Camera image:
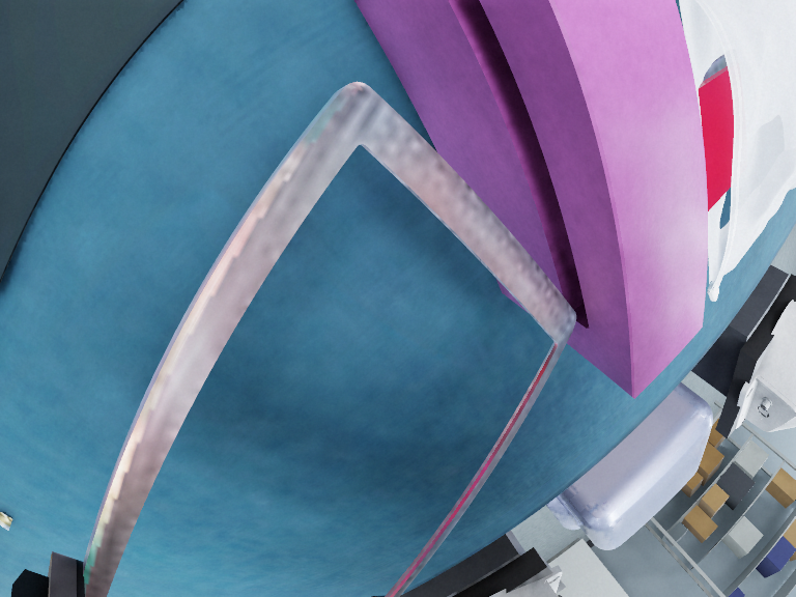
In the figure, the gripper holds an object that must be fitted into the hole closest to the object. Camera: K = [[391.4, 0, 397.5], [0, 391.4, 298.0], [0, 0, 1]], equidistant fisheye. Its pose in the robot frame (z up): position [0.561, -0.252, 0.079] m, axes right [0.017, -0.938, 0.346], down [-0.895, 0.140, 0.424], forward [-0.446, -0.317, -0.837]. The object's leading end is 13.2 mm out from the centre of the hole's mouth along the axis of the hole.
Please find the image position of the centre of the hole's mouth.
[541, 187]
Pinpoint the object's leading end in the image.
[500, 226]
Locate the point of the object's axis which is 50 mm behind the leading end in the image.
[371, 447]
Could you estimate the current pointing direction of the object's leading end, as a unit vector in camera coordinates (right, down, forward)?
[0.51, -0.86, 0.10]
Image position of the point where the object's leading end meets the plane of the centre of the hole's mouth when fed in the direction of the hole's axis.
[546, 193]
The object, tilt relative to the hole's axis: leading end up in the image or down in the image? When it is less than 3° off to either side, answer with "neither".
up
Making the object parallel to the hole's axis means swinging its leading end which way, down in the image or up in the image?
down
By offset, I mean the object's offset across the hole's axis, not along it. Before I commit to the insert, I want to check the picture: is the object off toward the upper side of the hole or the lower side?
It's off toward the lower side in the picture.
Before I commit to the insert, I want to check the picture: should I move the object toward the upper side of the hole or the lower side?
Move it toward the upper side in the picture.
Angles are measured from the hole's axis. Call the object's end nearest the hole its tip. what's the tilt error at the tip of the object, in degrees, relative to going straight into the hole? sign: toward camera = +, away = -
-4°
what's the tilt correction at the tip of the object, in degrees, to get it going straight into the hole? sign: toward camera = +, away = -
+4°
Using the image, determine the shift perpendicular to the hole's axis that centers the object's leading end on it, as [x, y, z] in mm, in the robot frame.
[1.1, 0.7, -1.4]
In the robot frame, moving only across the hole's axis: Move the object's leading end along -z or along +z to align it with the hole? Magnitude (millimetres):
-z, 1.4 mm
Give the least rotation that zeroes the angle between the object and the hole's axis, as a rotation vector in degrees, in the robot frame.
[-14, -8, -18]
